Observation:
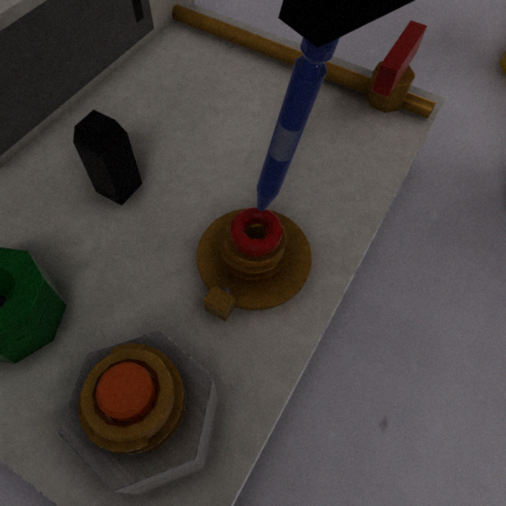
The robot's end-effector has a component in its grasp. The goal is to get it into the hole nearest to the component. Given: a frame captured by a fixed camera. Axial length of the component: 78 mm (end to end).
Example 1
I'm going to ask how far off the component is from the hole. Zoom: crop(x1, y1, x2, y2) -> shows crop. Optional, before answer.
crop(170, 130, 310, 270)
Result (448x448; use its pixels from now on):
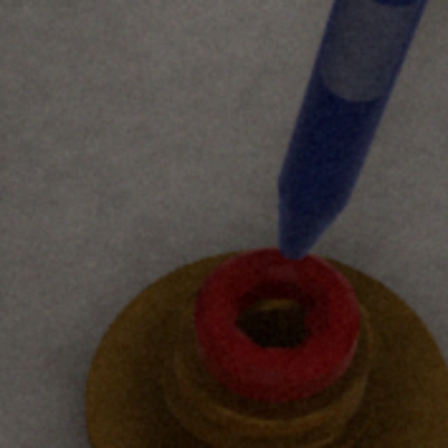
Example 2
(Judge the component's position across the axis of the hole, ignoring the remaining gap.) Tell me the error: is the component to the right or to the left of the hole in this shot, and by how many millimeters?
To the right, 1.2 millimeters
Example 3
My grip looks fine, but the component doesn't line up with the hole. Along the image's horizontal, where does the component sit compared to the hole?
To the right of it.
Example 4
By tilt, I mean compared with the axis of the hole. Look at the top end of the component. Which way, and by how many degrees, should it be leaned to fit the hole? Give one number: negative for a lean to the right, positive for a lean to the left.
+9.2°
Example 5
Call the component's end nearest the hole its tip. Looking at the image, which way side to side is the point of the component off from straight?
Left
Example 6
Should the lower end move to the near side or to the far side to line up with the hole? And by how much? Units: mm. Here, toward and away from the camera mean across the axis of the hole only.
Near side, 7.0 mm
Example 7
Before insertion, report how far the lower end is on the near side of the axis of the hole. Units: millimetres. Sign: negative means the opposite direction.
-7.0
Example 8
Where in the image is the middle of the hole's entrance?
(277, 307)
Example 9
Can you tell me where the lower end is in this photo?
(292, 248)
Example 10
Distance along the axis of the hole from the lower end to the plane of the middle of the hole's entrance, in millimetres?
1.4 mm
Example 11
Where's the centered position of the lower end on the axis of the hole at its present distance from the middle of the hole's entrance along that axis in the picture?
(277, 300)
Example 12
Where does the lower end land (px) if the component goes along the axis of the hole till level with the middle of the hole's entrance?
(292, 255)
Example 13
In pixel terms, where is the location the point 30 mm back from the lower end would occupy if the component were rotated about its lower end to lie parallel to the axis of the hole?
(307, 50)
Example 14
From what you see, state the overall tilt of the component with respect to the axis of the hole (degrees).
9.2°
